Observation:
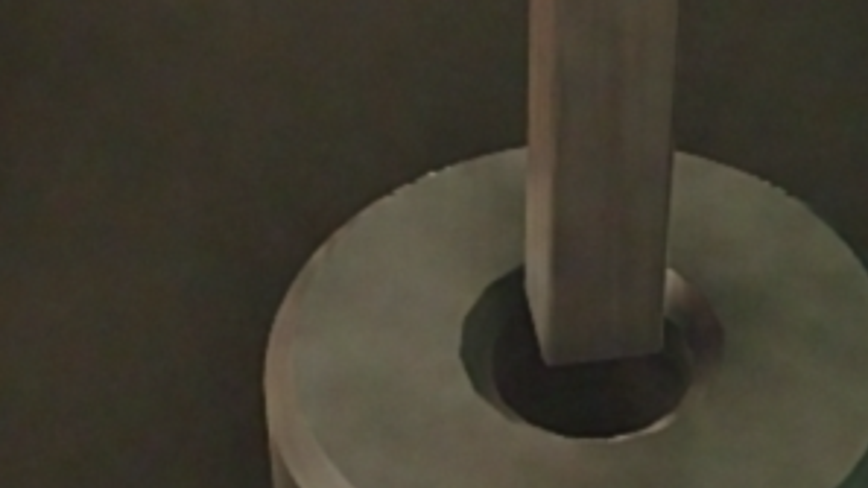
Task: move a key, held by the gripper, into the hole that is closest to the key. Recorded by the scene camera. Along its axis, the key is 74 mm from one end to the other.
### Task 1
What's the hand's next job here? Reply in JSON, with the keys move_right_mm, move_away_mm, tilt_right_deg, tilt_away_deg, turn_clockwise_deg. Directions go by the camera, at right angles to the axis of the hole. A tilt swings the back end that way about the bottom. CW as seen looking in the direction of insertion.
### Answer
{"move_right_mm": 0.0, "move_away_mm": -0.7, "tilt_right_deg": -1, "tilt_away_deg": 0, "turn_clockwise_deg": 0}
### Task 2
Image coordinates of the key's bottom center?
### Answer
(592, 322)
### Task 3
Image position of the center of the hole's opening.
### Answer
(591, 343)
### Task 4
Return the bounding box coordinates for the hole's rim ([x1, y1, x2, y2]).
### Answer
[469, 258, 714, 434]
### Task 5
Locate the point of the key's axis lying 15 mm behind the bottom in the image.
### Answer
(599, 158)
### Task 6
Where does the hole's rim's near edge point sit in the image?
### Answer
(590, 435)
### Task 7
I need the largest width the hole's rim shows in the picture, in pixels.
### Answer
245 px
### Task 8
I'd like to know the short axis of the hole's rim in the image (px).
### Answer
176 px
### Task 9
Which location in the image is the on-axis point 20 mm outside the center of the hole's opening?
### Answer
(594, 120)
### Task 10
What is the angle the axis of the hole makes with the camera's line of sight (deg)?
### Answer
44.1 degrees
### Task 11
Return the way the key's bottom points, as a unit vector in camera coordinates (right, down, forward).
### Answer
[0.00, 0.73, 0.68]
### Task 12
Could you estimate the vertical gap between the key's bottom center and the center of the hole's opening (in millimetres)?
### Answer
1 mm
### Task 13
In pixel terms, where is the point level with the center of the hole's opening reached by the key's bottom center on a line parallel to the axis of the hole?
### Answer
(592, 335)
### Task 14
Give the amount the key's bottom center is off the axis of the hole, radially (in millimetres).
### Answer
1 mm
